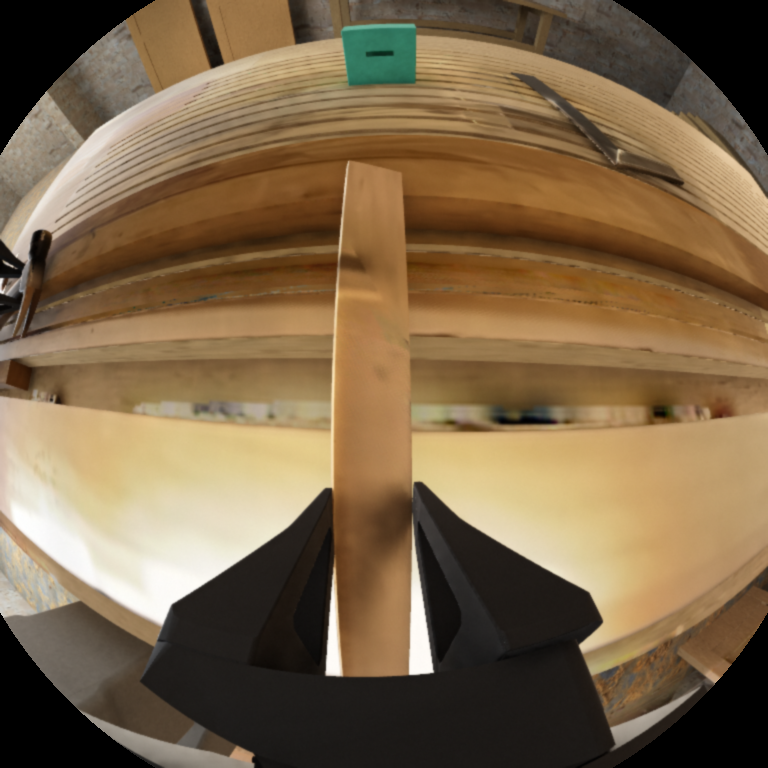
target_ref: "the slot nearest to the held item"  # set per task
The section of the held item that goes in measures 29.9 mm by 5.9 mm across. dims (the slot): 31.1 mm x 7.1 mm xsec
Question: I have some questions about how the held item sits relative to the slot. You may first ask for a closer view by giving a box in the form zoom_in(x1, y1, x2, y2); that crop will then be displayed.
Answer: zoom_in(130, 0, 530, 400)
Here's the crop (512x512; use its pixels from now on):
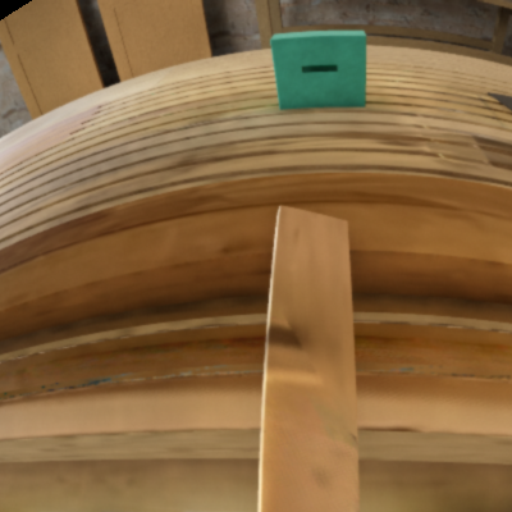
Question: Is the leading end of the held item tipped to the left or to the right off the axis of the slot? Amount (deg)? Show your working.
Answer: Leading end at (312, 216)
50 mm back along its center line: (311, 301)
If it were straight, that would be at (309, 297)
The difference has a component of 1.7 px to the right
At about 2.8 px/mm, that's 1.7 / 2.8 = 0.6 mm
Its rear end leans asin(0.6 / 50) = 1° that way, so its leading end points to the left
So: Left, 1°
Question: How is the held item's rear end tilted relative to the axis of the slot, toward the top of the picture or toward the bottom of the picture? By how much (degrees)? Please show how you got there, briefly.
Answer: Leading end at (312, 216)
50 mm back along its center line: (311, 301)
If it were straight, that would be at (309, 297)
The difference has a component of 4.6 px toward the bottom of the picture
At about 1.79 px/mm, that's 4.6 / 1.79 = 2.6 mm
Its rear end leans asin(2.6 / 50) = 3° that way, so its leading end points toward the top of the picture
So: Down, 3°
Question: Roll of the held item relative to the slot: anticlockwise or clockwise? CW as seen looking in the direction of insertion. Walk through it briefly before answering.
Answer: Across its leading end, its midline runs from (278, 209) to (345, 224)
Matched to the slot, that would run from (278, 218) to (347, 215)
So it's rolled about 20° clockwise
So: Clockwise
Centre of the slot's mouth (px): (319, 68)
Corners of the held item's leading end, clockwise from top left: (280, 205), (347, 219), (343, 228), (277, 214)
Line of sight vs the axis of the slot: 15°
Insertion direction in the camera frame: [0.01, -0.97, 0.24]
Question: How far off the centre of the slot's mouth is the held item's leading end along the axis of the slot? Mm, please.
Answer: Can't tell exactly from nearly end-on: probably 225 to 268 mm. A look from the side would help.
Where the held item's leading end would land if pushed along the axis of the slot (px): (320, 68)
